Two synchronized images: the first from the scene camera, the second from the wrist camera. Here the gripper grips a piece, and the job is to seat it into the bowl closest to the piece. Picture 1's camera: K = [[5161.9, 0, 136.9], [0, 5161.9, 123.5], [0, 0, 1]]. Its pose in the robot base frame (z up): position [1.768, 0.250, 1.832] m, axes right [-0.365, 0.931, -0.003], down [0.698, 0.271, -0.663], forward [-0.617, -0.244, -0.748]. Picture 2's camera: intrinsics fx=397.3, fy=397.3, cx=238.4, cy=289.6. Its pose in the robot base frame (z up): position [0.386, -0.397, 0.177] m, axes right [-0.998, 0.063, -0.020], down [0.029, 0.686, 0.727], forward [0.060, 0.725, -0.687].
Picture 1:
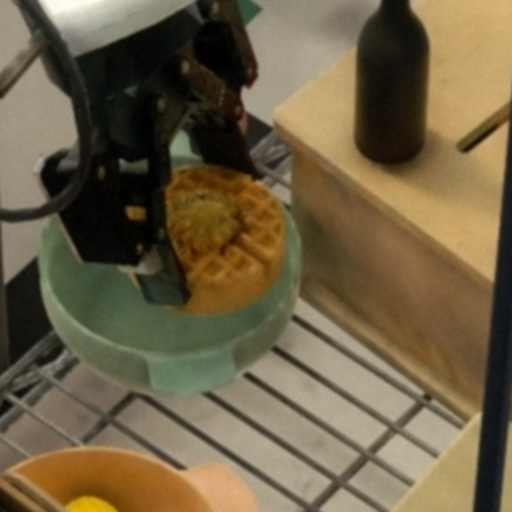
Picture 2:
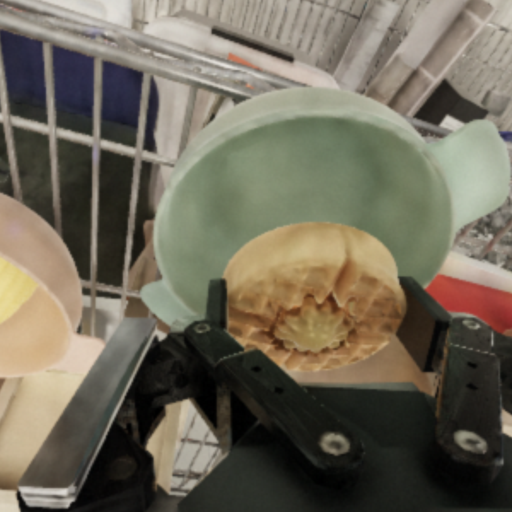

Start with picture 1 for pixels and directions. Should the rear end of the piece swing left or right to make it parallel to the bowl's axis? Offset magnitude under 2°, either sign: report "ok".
ok
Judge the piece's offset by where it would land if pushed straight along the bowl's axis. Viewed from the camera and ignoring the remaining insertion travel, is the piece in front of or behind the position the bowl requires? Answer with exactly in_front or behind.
in_front
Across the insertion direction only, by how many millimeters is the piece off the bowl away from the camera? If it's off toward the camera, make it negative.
-2 mm
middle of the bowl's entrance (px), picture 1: (169,254)
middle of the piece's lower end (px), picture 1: (204,254)
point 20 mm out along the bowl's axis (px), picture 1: (169,225)
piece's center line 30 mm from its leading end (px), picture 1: (205,211)
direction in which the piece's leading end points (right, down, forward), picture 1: [-0.01, 0.66, 0.75]
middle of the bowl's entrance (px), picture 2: (299,256)
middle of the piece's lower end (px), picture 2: (306,285)
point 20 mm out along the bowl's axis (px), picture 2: (303,292)
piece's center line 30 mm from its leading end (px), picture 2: (314,342)
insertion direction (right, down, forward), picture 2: [0.02, -0.73, 0.69]
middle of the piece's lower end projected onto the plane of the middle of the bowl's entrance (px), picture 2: (306,282)
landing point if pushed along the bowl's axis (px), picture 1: (204,257)
